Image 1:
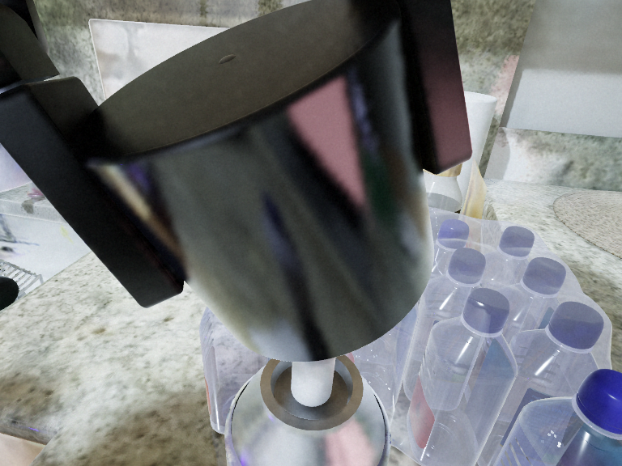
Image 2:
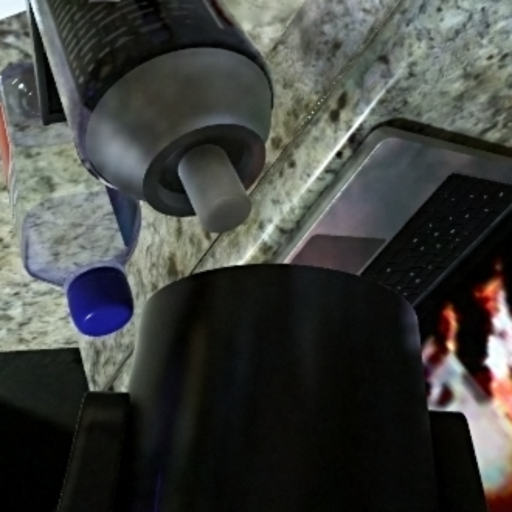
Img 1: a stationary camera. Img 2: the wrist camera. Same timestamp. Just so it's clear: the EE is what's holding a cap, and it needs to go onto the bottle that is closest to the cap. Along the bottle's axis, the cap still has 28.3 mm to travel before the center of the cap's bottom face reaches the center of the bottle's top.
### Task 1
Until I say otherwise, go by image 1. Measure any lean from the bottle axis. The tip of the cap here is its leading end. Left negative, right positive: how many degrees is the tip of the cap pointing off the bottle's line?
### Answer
20°

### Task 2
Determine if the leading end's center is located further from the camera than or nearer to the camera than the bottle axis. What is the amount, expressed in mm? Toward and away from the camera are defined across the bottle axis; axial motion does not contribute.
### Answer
Further, 0.1 mm

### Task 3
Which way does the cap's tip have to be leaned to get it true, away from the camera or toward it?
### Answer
Toward

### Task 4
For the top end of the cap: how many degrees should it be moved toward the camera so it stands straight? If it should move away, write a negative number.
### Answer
-16°
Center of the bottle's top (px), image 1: [314, 346]
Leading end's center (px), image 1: [319, 258]
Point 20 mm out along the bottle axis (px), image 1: [319, 287]
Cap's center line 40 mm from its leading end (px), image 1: [245, 99]
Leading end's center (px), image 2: [279, 328]
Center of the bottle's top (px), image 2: [228, 217]
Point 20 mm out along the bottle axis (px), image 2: [264, 292]
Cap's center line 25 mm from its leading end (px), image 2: [275, 476]
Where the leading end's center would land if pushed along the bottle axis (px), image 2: [226, 217]
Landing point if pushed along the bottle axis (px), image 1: [312, 345]

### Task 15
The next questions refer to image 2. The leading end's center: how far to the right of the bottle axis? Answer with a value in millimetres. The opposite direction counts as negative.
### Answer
-0.3
